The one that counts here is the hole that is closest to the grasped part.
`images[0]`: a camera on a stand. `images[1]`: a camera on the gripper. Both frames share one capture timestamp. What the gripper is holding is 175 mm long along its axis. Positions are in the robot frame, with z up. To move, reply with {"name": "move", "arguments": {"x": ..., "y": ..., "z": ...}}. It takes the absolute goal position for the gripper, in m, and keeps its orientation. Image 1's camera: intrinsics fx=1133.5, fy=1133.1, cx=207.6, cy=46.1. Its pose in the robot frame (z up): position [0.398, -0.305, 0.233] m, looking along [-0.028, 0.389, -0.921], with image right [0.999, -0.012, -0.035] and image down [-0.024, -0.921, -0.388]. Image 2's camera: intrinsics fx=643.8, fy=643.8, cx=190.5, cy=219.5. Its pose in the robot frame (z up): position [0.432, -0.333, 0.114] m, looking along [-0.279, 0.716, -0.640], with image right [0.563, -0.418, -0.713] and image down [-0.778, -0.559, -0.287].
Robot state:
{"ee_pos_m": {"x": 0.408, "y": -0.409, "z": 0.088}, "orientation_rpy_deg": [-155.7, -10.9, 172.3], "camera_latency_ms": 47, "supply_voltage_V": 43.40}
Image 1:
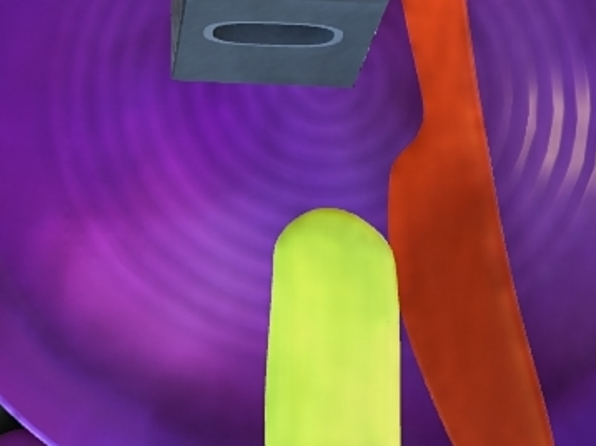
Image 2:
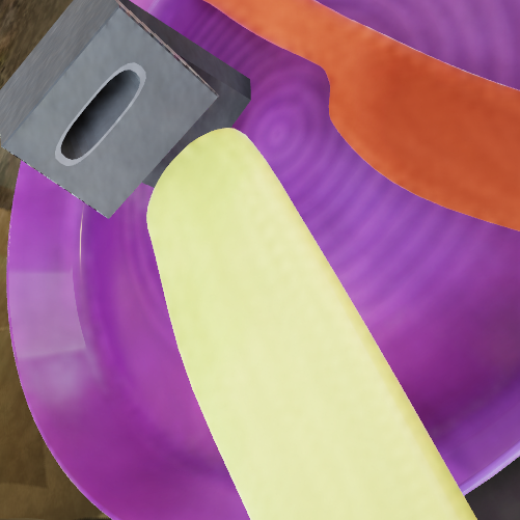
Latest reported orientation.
[-155.7, -10.9, 172.3]
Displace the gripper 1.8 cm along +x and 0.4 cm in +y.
{"name": "move", "arguments": {"x": 0.426, "y": -0.405, "z": 0.088}}
